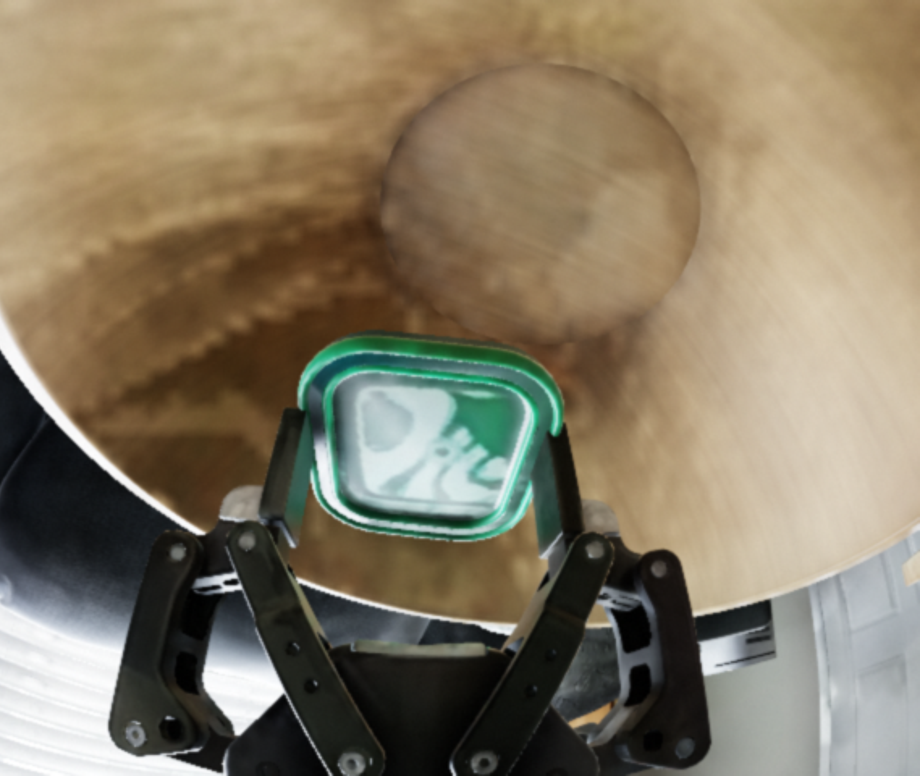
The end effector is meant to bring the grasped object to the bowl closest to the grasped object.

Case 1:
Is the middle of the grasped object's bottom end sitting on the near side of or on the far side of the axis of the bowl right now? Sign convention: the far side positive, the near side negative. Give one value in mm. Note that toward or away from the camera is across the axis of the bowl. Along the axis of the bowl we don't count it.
24.5
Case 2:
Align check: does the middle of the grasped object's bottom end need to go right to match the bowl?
Yes
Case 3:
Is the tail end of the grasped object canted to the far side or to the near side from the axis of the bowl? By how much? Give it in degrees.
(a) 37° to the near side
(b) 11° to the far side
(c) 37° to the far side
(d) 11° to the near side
d
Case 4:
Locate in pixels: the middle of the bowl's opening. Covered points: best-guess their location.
[543, 364]
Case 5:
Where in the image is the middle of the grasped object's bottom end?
[426, 445]
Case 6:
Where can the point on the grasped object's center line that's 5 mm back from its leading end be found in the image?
[424, 456]
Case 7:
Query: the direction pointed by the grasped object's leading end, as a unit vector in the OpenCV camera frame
[0.11, -0.65, 0.75]
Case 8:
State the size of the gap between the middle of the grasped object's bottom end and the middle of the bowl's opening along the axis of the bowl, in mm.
13.6
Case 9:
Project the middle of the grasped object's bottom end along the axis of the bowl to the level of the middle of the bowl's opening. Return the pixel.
[429, 411]
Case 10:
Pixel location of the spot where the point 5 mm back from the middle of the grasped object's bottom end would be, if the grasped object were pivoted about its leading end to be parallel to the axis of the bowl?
[424, 458]
